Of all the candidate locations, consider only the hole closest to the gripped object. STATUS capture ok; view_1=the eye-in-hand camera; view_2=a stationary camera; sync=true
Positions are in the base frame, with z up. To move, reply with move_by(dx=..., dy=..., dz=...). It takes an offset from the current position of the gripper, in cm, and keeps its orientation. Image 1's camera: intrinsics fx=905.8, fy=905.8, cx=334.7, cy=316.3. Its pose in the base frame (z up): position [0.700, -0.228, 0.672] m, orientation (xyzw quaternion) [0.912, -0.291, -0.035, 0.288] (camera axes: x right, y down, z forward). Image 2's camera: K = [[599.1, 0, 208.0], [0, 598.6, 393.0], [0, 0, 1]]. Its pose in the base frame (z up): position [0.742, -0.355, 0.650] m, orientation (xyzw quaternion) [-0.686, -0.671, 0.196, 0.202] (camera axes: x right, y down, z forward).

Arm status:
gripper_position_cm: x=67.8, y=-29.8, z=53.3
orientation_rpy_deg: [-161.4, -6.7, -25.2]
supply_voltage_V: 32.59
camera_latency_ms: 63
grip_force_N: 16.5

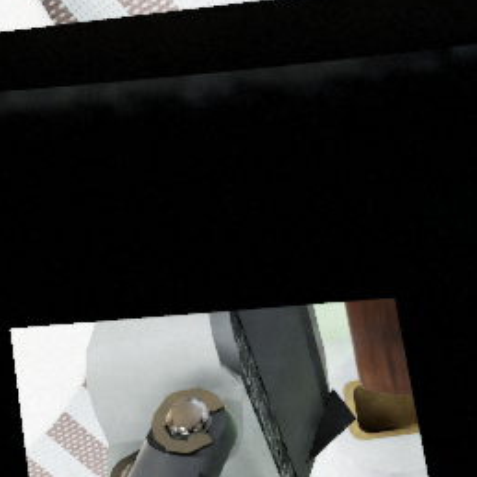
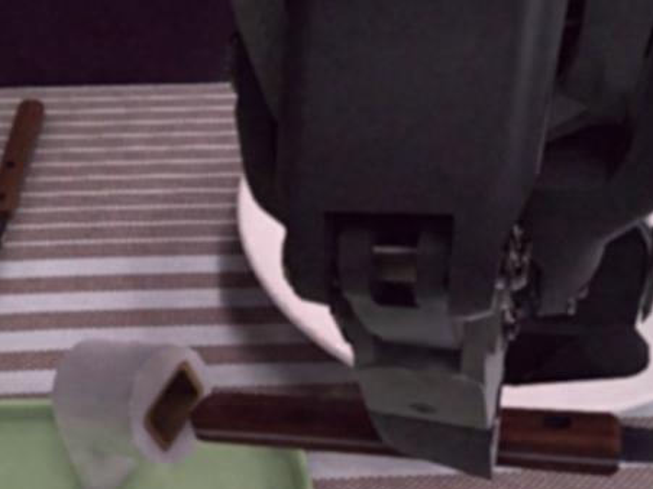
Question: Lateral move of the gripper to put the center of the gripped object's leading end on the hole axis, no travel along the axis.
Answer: move_by(dx=-0.1, dy=-0.1, dz=0.3)

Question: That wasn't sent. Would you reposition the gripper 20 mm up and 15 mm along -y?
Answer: move_by(dx=0.0, dy=-1.5, dz=2.0)
